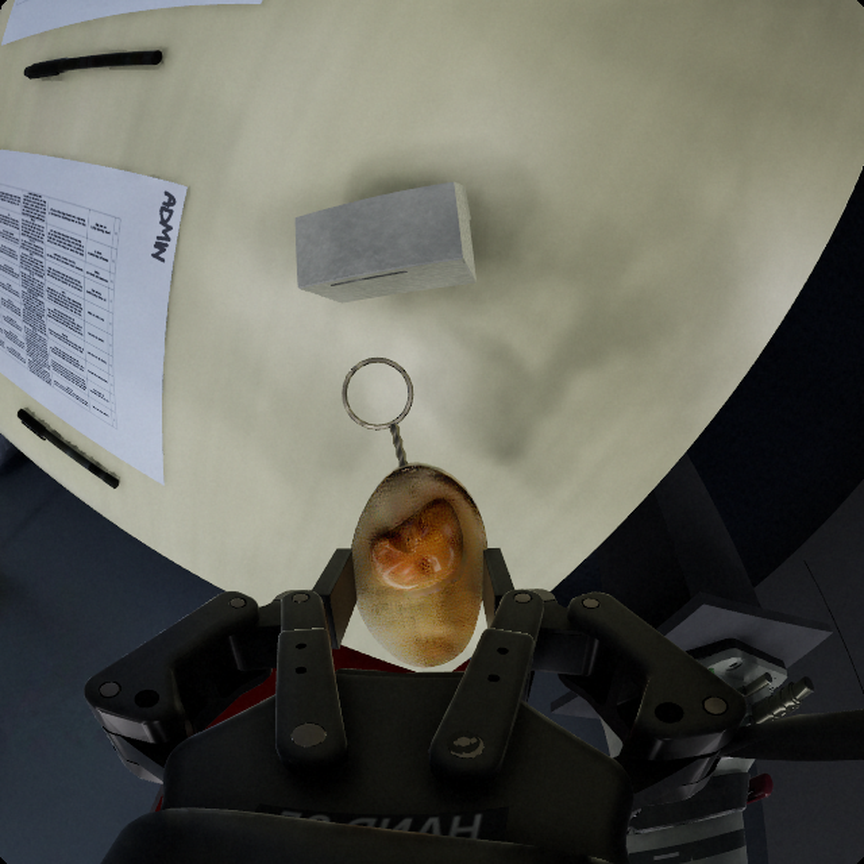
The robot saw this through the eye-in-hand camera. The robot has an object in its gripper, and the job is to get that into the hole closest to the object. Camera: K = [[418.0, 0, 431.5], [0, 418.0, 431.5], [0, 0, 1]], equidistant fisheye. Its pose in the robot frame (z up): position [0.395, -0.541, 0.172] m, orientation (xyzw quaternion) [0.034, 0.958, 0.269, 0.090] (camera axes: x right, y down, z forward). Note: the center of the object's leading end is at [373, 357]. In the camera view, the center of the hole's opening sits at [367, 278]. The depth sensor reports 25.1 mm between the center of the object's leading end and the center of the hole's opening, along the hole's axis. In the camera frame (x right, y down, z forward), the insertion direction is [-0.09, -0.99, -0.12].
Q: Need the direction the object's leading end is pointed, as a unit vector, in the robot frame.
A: [0.04, -0.92, -0.39]

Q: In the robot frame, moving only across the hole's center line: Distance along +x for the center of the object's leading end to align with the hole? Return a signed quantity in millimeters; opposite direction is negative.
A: -4.9

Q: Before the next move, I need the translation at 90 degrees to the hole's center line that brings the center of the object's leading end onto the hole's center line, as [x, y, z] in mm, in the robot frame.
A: [-4.9, -5.8, 12.7]

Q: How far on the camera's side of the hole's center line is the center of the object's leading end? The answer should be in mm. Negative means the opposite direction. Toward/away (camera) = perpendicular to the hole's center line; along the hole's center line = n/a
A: -14.8

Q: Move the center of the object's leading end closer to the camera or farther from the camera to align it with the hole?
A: Closer

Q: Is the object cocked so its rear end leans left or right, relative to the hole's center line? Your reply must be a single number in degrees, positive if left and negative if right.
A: 1

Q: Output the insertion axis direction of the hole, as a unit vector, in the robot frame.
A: [0.05, -0.92, -0.40]

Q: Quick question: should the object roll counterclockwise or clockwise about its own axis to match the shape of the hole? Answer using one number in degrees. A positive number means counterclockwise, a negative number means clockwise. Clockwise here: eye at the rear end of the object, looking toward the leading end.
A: 11

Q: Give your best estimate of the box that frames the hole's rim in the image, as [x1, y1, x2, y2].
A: [329, 270, 408, 286]

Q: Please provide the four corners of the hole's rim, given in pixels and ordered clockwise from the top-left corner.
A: [329, 284], [406, 270], [408, 272], [332, 286]

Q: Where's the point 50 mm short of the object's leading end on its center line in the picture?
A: [387, 495]

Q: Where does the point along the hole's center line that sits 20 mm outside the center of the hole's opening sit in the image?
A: [373, 338]

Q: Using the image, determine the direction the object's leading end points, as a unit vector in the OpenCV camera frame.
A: [-0.08, -0.99, -0.13]

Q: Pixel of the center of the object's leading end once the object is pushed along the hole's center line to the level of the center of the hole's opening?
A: [367, 288]

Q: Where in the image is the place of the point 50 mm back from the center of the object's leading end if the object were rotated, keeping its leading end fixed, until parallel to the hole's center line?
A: [388, 495]
